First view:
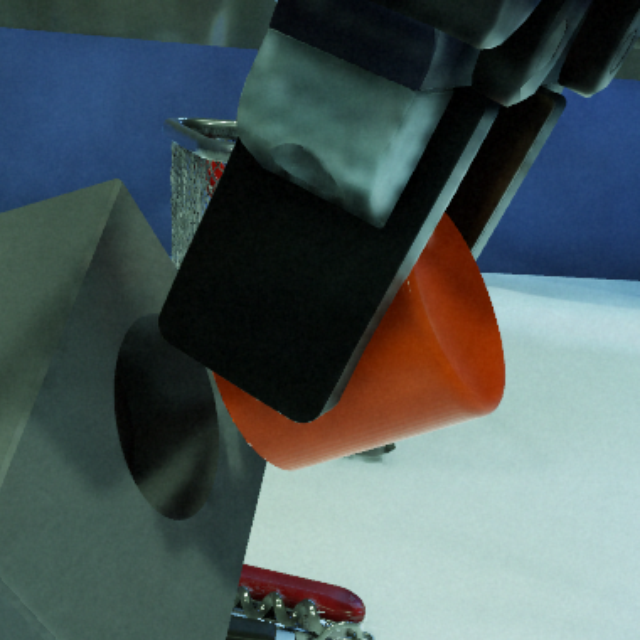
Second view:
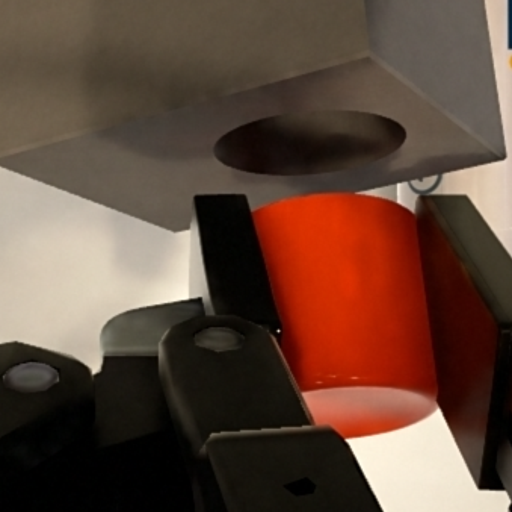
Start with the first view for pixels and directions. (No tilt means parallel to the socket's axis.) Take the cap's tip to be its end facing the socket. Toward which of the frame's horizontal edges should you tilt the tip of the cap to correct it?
Toward the top edge
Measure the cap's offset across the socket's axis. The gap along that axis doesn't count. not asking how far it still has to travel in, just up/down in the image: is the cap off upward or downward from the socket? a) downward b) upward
b
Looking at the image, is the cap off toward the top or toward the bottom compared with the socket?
It's off toward the top of the image.
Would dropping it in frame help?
Yes
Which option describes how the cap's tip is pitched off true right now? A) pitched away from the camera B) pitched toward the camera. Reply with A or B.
A
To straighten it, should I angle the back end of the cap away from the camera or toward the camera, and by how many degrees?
Away from the camera, 2 degrees
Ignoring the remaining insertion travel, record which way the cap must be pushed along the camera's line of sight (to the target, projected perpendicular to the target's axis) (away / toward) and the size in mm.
Away, 0.9 mm
